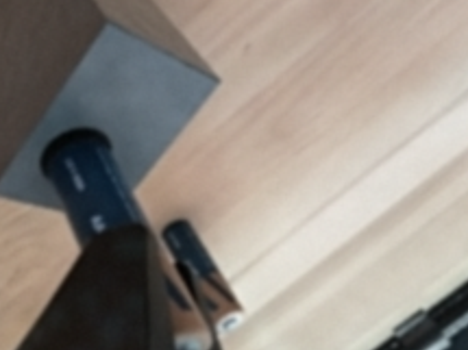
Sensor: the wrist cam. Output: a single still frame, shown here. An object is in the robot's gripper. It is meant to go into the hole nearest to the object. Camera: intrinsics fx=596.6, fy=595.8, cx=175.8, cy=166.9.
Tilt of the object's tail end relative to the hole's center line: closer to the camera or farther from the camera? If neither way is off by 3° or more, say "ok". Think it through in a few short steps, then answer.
If it were straight, the object would be seen about 45° from end-on
It's seen about 45° from end-on
Its tail end leans 45 - 45 = 0°
So: ok
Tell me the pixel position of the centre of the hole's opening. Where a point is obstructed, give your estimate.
(76, 157)
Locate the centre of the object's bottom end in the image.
(79, 164)
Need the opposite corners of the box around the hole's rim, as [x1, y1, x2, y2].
[39, 127, 112, 185]
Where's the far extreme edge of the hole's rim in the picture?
(88, 180)
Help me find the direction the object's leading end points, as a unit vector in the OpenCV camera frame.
[-0.41, -0.64, 0.64]
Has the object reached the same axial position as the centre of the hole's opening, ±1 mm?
Yes
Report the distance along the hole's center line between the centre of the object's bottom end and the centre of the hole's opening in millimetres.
0.6 mm
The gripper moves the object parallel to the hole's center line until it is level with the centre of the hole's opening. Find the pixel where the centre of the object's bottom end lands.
(79, 162)
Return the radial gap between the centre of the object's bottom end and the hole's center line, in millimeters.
1.8 mm
